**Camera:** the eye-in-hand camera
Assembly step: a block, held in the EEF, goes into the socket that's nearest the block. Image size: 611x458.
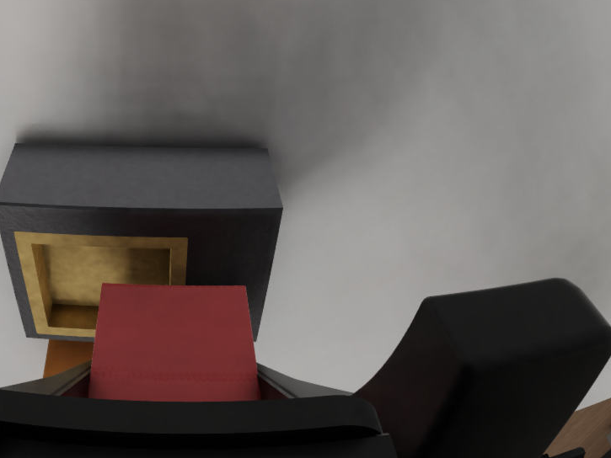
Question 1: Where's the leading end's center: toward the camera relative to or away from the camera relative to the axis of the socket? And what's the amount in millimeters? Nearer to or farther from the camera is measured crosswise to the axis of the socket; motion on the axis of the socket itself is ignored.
Toward, 1.9 mm
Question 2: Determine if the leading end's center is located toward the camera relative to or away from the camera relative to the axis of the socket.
Toward
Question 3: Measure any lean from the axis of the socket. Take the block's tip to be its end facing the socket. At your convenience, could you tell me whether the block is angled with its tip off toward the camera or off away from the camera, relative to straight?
Away
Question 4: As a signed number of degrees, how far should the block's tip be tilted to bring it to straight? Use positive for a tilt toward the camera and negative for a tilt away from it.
+2.5°
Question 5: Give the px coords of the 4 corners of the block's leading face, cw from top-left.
[101, 282], [245, 285], [232, 366], [109, 364]
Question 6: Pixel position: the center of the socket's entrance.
[104, 292]
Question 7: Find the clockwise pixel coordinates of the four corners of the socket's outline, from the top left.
[31, 243], [171, 248], [169, 331], [48, 326]
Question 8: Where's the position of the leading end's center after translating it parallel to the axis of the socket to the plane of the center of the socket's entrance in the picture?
[171, 291]
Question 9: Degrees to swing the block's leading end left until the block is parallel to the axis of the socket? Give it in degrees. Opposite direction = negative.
1.1
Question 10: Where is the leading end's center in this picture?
[172, 329]
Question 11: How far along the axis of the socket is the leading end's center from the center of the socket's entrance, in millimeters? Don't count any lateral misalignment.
15.2 mm
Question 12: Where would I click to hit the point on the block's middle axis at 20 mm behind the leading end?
[172, 383]
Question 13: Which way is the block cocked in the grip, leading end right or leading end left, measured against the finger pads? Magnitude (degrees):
Left, 0.4 degrees
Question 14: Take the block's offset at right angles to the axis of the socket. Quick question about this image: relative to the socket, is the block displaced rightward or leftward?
It's displaced rightward.
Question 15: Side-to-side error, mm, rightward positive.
21.3 mm
